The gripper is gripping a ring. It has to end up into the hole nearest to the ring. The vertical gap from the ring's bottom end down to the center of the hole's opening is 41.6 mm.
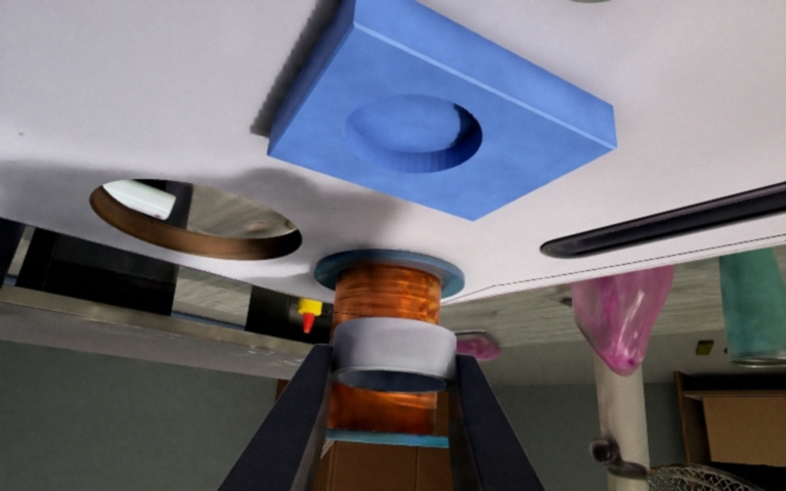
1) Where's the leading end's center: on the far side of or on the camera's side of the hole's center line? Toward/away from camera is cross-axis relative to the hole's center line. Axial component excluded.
Far side
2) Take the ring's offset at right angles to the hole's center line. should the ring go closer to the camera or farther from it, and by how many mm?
closer to the camera, 15.2 mm
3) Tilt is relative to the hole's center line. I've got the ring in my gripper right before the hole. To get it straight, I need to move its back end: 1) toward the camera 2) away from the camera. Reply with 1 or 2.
2
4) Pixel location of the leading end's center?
[395, 335]
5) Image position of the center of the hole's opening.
[411, 138]
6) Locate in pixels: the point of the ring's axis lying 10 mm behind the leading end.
[391, 381]
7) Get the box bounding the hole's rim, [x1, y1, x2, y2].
[342, 93, 482, 173]
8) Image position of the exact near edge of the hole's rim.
[415, 93]
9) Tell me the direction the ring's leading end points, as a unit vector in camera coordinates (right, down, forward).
[0.07, -0.90, 0.44]
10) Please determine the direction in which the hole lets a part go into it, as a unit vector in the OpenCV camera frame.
[0.07, -0.93, 0.36]
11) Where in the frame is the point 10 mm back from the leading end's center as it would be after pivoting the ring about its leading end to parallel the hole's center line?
[392, 381]
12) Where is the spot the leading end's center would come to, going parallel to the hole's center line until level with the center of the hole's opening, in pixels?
[406, 172]
